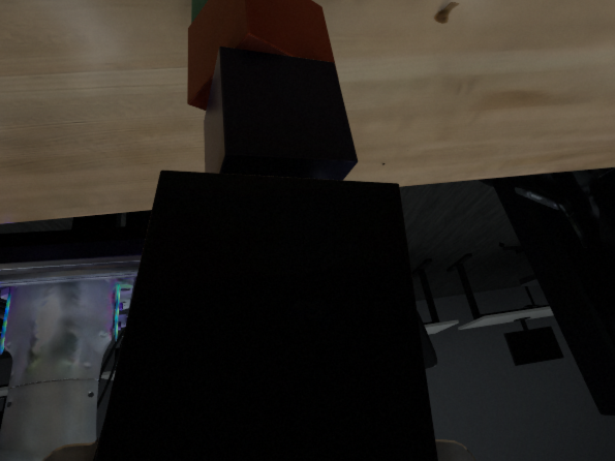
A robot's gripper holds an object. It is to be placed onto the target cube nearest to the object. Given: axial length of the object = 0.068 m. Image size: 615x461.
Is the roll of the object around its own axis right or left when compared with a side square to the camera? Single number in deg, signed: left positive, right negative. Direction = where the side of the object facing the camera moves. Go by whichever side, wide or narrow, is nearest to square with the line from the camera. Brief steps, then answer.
Across its leading end, its midline runs from [177, 220] to [370, 229]
Square to the camera, that would run from [177, 222] to [371, 227]
So it's rolled about 3° right
Answer: -3

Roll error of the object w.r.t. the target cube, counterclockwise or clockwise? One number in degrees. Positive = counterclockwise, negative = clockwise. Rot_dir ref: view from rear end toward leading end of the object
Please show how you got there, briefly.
Across its leading end, its midline runs from [177, 220] to [370, 229]
Matched to the target cube, that would run from [176, 211] to [363, 237]
So it's rolled about 12° counterclockwise
Answer: 12

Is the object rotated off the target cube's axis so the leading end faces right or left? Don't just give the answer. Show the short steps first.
Leading end at [276, 225]
50 mm back along its center line: [270, 392]
If it were straight, that would be at [294, 390]
The difference has a component of 24.0 px left
At about 3.61 px/mm, that's 24.0 / 3.61 = 6.6 mm
Its rear end leans asin(6.6 / 50) = 8° that way, so its leading end points right
Answer: right

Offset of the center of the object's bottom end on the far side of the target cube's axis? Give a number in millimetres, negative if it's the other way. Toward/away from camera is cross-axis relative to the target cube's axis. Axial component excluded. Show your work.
Leading end at [276, 225], target cube at [277, 191]
Gap along the axis ≈ 19.9 mm
Pushed straight on, it lands at [270, 174]
Its miss has a component of 17.5 px toward the camera
Scale that way ≈ 1.21 px/mm
Offset = 17.5 / 1.21 = 14.5 mm
Answer: -14.5

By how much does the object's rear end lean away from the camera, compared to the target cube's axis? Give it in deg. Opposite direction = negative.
-3

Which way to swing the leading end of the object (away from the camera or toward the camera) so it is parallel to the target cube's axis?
toward
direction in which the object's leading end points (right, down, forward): [0.00, -0.84, 0.54]
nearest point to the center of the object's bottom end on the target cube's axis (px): [282, 239]
